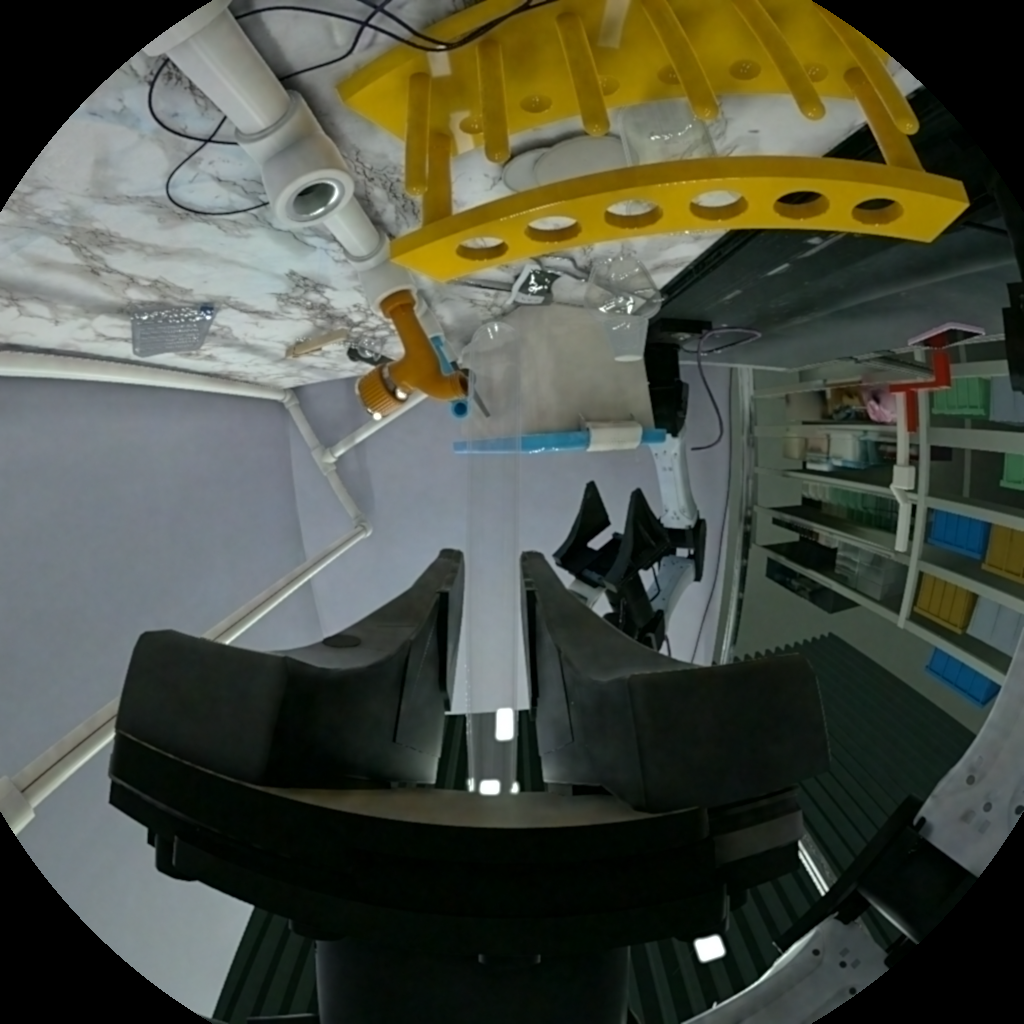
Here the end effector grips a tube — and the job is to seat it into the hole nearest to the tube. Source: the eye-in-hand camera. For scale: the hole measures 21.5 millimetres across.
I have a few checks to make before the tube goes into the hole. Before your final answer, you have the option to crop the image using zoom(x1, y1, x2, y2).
zoom(420, 110, 790, 480)
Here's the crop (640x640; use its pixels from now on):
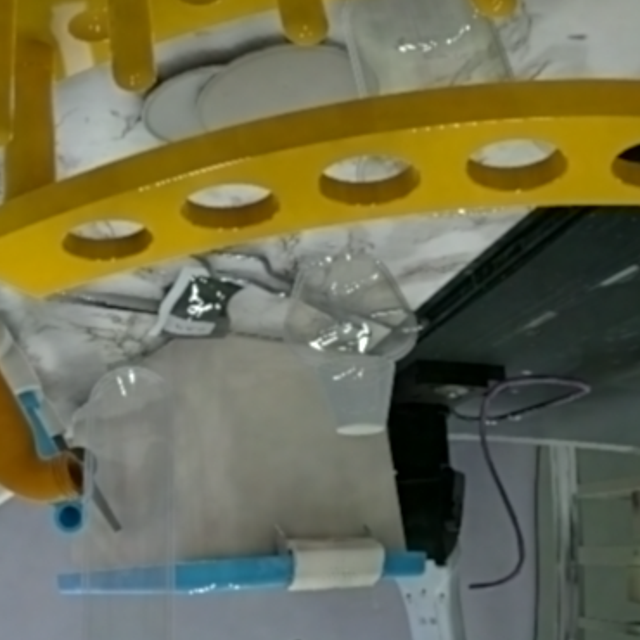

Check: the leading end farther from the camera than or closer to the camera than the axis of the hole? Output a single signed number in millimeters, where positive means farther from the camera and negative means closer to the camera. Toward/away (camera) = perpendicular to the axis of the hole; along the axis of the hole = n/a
-3

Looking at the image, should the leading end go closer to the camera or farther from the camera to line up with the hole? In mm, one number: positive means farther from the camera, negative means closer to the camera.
3

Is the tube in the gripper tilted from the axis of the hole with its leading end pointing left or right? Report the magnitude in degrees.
right, 5°

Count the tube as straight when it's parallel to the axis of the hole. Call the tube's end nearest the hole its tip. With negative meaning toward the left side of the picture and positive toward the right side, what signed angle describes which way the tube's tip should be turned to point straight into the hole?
-5°

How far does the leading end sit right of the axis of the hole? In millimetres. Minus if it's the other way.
4

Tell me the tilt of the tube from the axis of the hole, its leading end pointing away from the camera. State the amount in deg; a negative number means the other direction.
12

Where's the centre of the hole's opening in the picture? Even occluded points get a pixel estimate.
(107, 241)

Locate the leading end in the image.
(132, 371)

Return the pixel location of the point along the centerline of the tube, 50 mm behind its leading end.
(127, 583)

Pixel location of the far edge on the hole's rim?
(109, 260)

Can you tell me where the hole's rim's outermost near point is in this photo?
(105, 221)

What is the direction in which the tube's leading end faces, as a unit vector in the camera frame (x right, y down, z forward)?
[0.01, -1.00, 0.03]

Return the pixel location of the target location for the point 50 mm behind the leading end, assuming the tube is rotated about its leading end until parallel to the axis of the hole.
(147, 586)

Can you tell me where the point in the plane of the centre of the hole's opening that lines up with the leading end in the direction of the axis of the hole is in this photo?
(123, 234)
